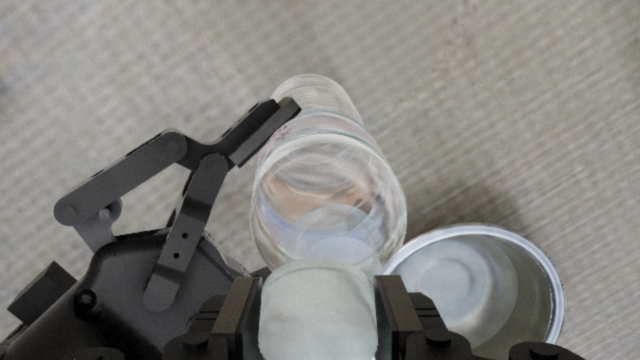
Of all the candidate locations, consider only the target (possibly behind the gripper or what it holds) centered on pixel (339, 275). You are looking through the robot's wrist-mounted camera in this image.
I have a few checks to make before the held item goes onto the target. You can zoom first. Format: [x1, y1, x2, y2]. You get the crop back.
[170, 100, 430, 360]
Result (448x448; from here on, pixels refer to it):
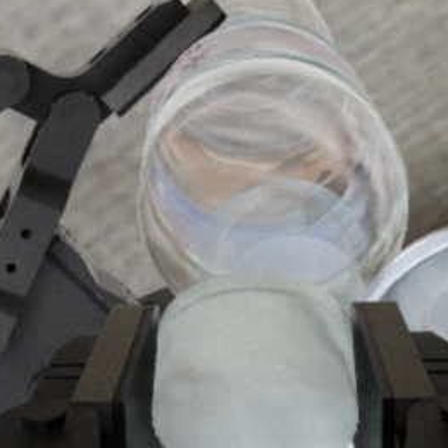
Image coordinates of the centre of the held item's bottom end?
(255, 339)
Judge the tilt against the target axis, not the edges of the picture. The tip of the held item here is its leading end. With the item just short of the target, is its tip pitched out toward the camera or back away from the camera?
Out toward the camera
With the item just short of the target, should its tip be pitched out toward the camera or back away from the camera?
Back away from the camera
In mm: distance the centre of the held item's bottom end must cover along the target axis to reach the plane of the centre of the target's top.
13.1 mm
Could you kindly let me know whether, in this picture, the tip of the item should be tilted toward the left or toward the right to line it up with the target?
The tip should be tilted toward the left.
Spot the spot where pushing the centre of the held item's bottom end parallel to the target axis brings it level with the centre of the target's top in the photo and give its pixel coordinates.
(250, 299)
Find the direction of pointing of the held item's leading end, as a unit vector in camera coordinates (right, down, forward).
[0.01, -0.63, 0.78]
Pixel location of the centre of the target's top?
(292, 302)
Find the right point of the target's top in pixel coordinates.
(365, 290)
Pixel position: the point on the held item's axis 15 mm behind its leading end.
(253, 420)
